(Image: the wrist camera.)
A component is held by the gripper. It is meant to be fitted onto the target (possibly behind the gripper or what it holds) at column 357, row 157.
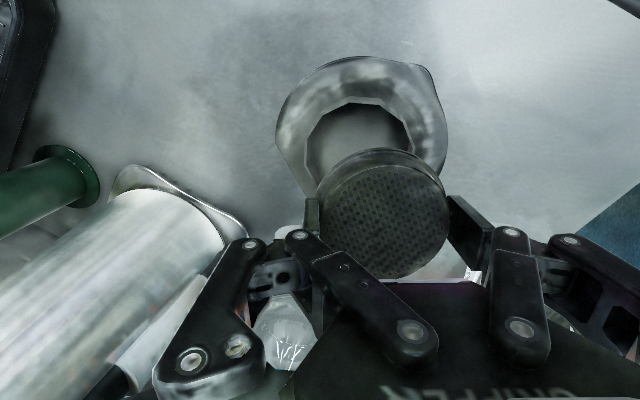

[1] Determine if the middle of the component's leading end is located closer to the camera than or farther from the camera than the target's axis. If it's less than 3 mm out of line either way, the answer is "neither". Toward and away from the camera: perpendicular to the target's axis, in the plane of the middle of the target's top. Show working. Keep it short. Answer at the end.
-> Leading end at (377, 212), target at (357, 157)
Gap along the axis ≈ 13.7 mm
Pushed straight on, it lands at (376, 201)
Its miss has a component of 45.3 px farther from the camera
Scale that way ≈ 1.59 px/mm
Offset = 45.3 / 1.59 = 28.5 mm
Answer: Farther
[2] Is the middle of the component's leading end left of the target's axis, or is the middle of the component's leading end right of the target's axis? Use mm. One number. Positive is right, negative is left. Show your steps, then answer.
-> Leading end at (377, 212), target at (357, 157)
Gap along the axis ≈ 13.7 mm
Pushed straight on, it lands at (376, 201)
Its miss has a component of 17.6 px right
Scale that way ≈ 1.73 px/mm
Offset = 17.6 / 1.73 = 10.2 mm
Answer: 10.2
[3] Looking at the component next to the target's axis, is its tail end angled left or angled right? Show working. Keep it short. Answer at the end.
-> Leading end at (377, 212)
10 mm back along its center line: (381, 220)
If it were straight, that would be at (378, 221)
The difference has a component of 2.8 px right
At about 1.91 px/mm, that's 2.8 / 1.91 = 1.5 mm
Its tail end leans asin(1.5 / 10) = 9° that way, so its leading end points left
Answer: Right
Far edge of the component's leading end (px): (379, 266)
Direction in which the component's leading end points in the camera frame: [-0.02, -0.40, 0.92]
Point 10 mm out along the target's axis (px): (357, 162)
